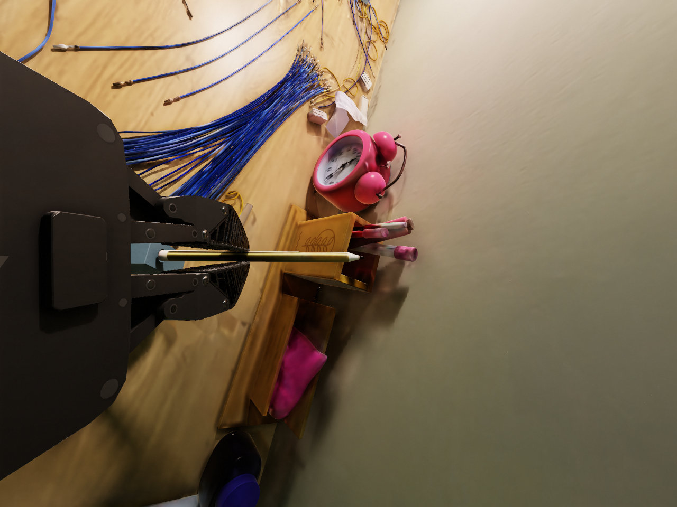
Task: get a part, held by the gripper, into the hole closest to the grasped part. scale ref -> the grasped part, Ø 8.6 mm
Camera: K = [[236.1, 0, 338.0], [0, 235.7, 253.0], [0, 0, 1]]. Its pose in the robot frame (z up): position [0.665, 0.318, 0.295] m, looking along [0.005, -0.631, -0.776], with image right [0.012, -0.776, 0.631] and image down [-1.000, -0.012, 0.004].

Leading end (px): [160, 255]
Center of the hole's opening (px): [162, 255]
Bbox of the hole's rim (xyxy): [157, 249, 166, 262]
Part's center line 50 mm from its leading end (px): [227, 256]
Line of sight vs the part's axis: 60°
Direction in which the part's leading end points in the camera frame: [-0.99, -0.01, -0.12]
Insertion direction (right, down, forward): [-0.99, -0.01, -0.10]
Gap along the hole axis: 2 mm

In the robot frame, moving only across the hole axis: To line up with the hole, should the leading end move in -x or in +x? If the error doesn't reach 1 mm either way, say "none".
none

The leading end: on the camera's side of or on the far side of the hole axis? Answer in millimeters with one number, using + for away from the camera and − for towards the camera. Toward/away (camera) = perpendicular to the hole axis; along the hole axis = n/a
-5

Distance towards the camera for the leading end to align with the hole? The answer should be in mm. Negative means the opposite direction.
-5

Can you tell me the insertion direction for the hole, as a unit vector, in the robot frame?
[0.00, 0.83, -0.55]

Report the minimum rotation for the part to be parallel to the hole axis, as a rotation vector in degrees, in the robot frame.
[-1, 0, 0]

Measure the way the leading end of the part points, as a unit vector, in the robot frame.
[0.00, 0.85, -0.53]
